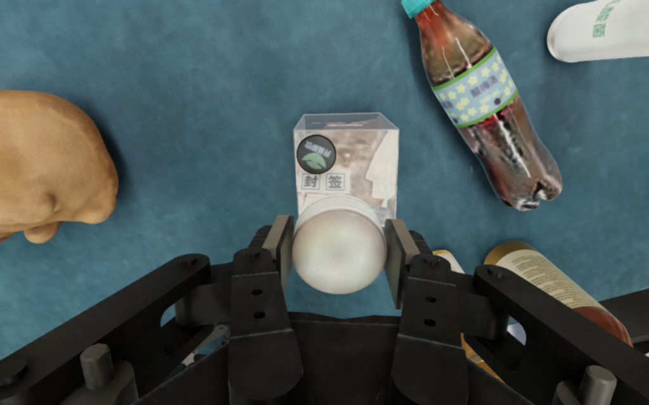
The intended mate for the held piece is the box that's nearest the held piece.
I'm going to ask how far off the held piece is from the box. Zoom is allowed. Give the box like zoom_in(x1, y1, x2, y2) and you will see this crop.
zoom_in(140, 70, 460, 390)
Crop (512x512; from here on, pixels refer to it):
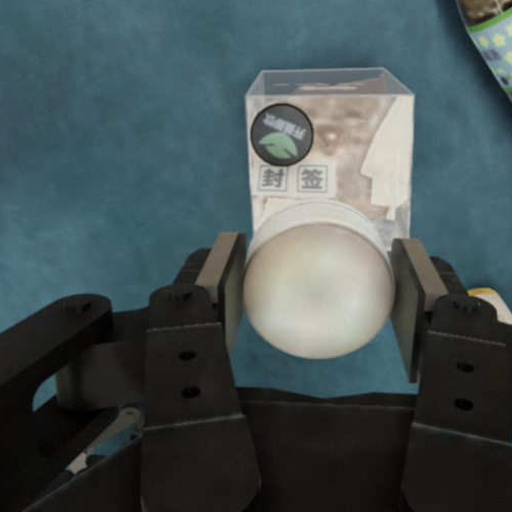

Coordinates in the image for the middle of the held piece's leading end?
[316, 264]

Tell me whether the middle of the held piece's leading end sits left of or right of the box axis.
Left

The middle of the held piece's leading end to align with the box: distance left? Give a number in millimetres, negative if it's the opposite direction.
-9

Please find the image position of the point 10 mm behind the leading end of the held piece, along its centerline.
[317, 280]

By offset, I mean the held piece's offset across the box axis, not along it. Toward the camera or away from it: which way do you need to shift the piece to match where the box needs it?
Away

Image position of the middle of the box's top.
[330, 177]

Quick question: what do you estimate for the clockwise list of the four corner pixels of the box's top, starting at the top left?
[243, 95], [416, 90], [409, 251], [253, 255]

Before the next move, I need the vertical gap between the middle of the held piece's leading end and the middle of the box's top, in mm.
120

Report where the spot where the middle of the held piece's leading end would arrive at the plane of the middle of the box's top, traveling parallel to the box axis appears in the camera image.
[311, 158]

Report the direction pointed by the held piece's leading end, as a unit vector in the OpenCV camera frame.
[0.02, -0.33, 0.94]
